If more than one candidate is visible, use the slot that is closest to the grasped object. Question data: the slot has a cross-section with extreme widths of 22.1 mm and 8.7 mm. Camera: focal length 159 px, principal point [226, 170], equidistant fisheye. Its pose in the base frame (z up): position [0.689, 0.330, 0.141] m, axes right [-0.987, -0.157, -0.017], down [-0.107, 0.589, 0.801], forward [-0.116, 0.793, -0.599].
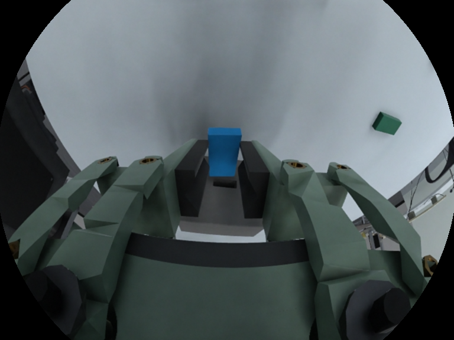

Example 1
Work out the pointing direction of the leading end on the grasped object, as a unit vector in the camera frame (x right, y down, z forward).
[-0.07, 0.60, 0.80]
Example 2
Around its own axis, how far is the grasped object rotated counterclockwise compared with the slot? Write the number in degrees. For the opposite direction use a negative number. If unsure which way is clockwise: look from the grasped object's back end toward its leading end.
4.4
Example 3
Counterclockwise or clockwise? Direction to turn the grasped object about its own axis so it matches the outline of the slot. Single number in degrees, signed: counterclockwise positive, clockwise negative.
-4.4
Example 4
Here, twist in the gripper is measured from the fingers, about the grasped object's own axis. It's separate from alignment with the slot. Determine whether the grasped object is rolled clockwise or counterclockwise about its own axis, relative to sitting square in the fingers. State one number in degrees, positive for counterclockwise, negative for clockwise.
3.8
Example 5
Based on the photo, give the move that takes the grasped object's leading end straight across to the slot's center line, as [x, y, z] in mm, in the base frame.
[-5.5, 0.0, -2.4]
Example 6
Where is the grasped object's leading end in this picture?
[221, 173]
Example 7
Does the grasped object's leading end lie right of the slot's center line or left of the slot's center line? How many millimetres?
left, 5.0 mm
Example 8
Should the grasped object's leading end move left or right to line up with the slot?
right
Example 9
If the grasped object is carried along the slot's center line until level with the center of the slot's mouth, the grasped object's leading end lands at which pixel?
[219, 184]
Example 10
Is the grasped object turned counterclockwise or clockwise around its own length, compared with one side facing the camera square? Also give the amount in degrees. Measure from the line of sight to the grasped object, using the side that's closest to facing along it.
counterclockwise, 5.0°
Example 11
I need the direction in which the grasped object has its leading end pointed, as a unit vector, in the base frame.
[-0.09, 1.00, 0.00]
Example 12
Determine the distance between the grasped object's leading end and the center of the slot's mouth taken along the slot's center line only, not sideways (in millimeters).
19.1 mm
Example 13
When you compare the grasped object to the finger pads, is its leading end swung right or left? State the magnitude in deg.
left, 2.5°
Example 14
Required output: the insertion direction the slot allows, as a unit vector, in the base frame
[0.00, 1.00, 0.00]
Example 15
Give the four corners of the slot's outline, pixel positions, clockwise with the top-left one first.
[213, 178], [236, 180], [236, 188], [212, 186]
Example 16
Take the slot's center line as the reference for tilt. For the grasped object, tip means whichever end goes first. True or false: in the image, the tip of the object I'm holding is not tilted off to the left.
True
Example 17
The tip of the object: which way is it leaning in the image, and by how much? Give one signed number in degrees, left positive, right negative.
-5.1°
